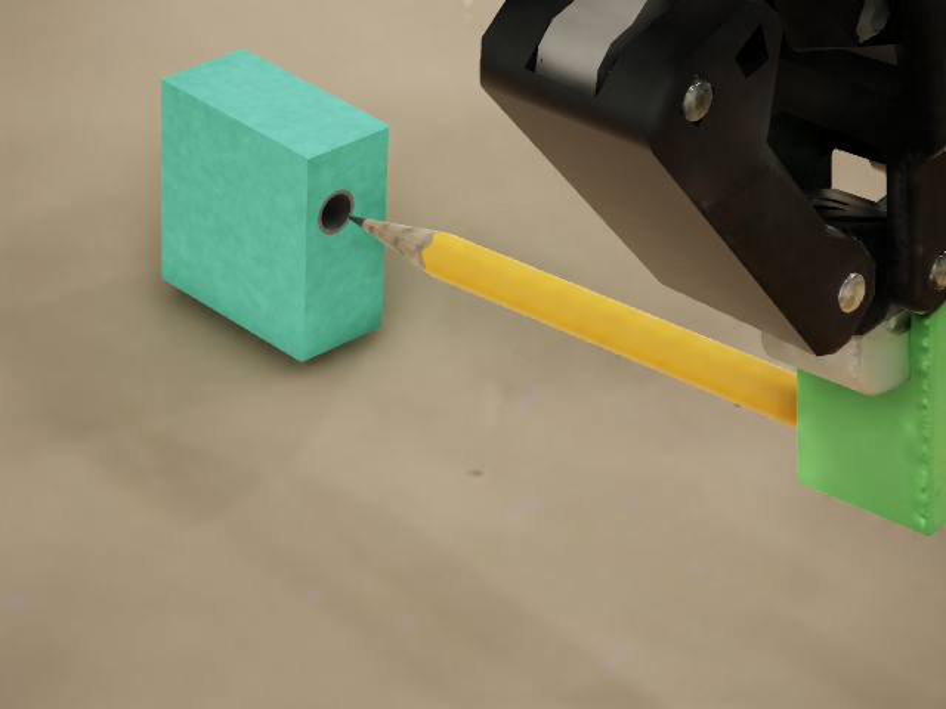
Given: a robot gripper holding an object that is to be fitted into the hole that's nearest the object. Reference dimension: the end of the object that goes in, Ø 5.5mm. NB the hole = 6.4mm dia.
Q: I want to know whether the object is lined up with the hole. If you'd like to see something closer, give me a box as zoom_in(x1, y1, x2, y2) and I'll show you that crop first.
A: zoom_in(260, 120, 460, 320)
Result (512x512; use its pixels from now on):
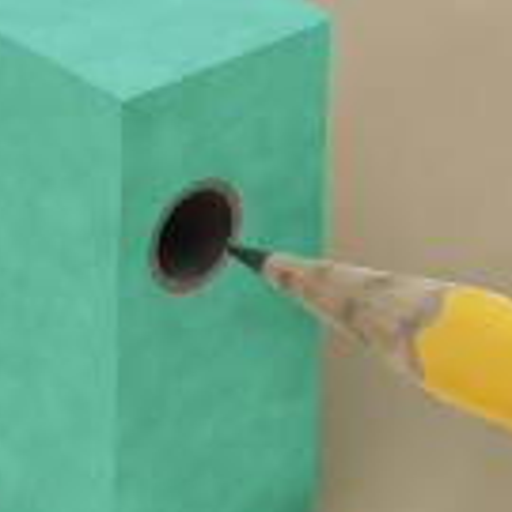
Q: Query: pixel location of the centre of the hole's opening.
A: x=195, y=236
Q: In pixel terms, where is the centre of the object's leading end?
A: x=229, y=249
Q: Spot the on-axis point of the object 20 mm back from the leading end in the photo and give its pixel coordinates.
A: x=459, y=343
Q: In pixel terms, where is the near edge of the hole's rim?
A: x=166, y=220
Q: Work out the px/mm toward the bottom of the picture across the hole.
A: 16.0
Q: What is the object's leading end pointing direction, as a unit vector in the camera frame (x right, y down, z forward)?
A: [-0.72, -0.31, 0.62]
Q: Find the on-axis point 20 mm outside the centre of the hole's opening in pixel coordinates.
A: x=416, y=358
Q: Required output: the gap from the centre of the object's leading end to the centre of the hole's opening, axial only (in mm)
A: 2.9 mm
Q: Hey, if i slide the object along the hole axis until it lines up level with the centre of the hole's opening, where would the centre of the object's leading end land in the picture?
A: x=197, y=231
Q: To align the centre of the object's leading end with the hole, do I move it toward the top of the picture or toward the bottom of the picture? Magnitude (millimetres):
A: down, 0.3 mm
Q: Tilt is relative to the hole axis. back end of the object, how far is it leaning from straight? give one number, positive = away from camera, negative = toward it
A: -2°
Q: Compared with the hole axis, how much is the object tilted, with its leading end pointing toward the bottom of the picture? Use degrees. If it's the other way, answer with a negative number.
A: 5
